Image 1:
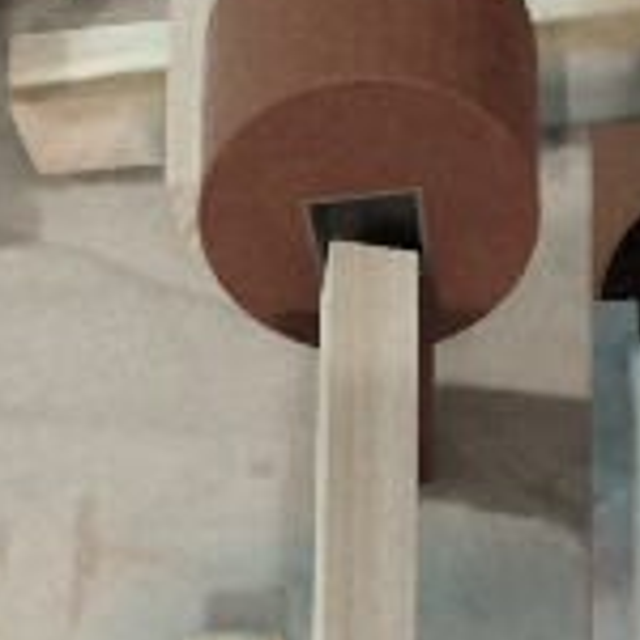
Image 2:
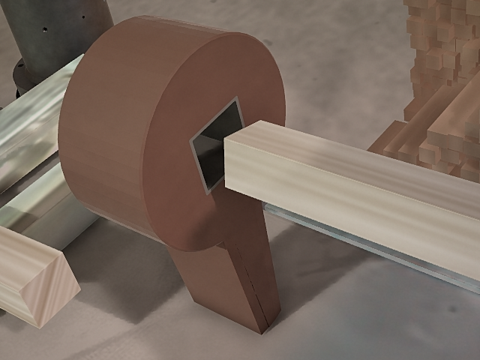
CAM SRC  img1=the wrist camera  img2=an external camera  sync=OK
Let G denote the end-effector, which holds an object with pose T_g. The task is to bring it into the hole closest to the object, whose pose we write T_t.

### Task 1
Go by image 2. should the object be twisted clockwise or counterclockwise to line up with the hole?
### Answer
counterclockwise
